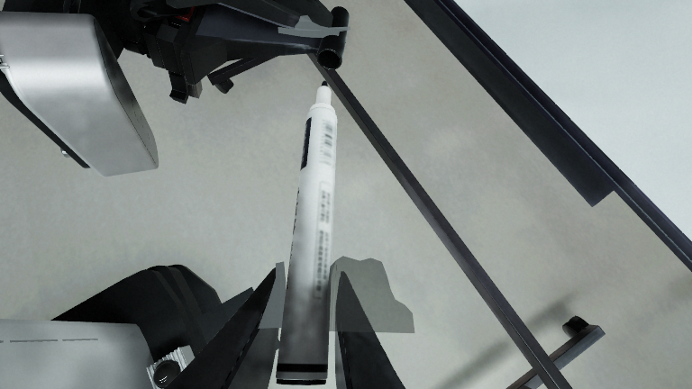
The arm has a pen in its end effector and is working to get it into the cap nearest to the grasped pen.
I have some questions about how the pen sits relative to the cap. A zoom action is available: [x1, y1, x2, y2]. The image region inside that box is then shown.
[270, 30, 380, 140]
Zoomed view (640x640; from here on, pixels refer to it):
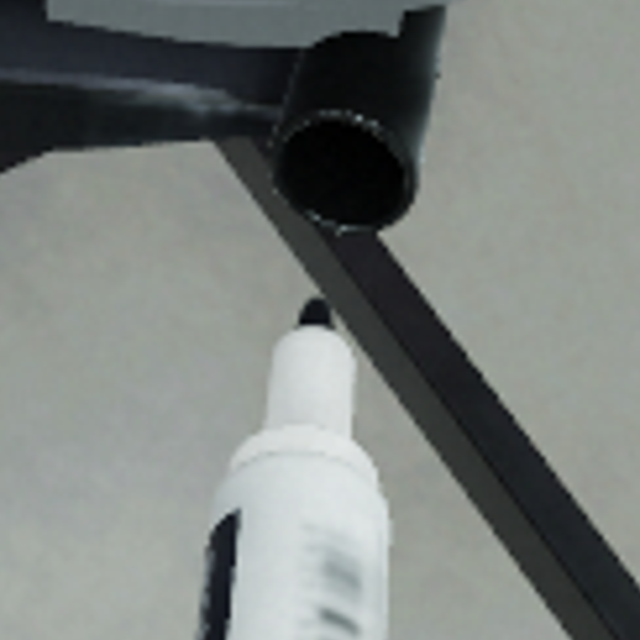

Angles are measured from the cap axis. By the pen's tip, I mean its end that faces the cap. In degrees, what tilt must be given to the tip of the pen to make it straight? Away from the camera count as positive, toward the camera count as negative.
-8°

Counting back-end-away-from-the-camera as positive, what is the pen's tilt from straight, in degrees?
-8 degrees

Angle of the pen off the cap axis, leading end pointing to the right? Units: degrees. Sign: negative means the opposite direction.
-6
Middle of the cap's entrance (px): [341, 176]
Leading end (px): [317, 301]
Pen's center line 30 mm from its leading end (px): [298, 544]
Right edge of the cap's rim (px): [402, 195]
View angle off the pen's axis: 39°
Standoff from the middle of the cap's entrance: 14 mm
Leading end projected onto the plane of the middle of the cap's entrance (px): [343, 193]
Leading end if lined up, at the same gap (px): [315, 285]
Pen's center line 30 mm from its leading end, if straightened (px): [254, 568]
